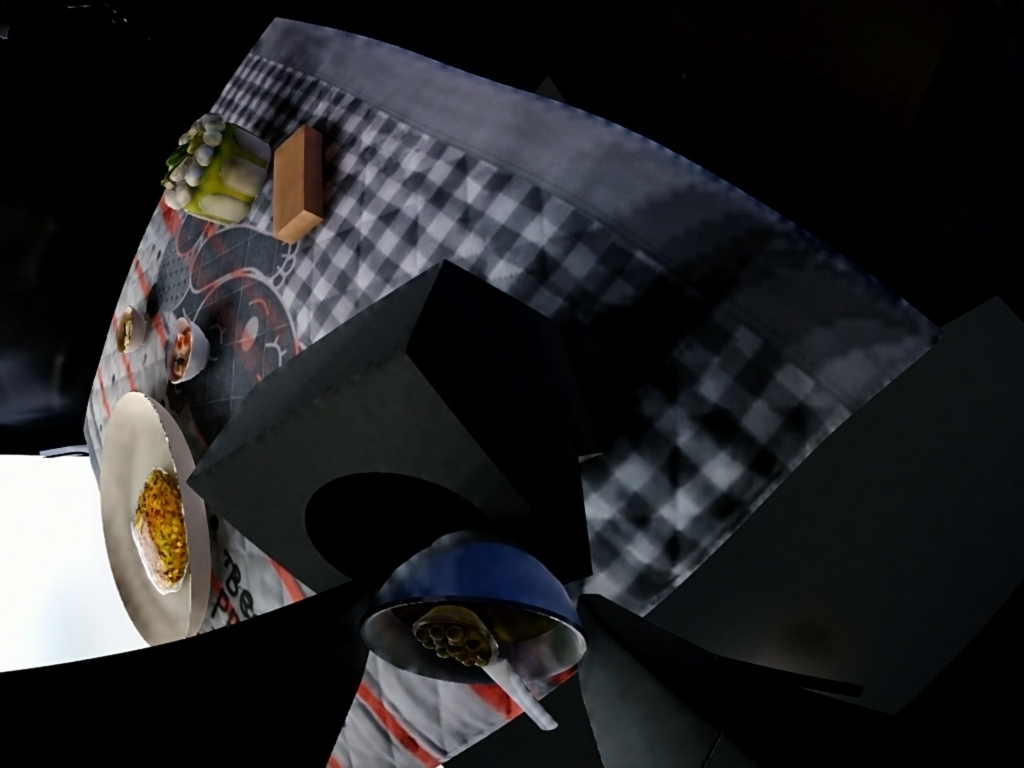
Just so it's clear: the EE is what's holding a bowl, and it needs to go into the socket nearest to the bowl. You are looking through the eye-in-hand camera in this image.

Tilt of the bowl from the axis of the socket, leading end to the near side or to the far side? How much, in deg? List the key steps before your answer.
If it were straight, the bowl would be seen about 54° from end-on
It's seen about 58° from end-on
Its rear end leans 58 - 54 = 4° to the far side, so its leading end points to the near side
Final answer: Near side, 4 degrees
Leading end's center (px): (478, 559)
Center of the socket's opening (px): (400, 544)
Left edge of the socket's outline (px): (305, 524)
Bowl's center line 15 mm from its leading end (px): (474, 625)
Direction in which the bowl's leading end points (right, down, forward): [0.02, -0.59, 0.80]
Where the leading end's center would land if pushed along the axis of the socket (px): (479, 553)
